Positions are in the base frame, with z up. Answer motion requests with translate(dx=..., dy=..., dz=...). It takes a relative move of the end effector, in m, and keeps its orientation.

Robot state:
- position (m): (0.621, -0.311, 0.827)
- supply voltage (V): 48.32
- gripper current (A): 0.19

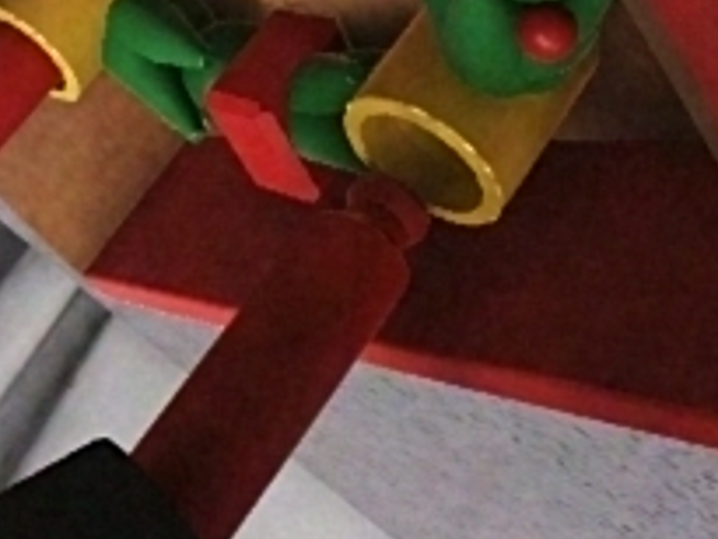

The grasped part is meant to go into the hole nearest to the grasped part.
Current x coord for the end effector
0.621 m

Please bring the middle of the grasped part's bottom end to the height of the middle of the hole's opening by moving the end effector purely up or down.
translate(dx=0.000, dy=0.000, dz=-0.001)

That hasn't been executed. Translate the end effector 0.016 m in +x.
translate(dx=0.016, dy=0.000, dz=0.000)

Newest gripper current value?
0.19 A
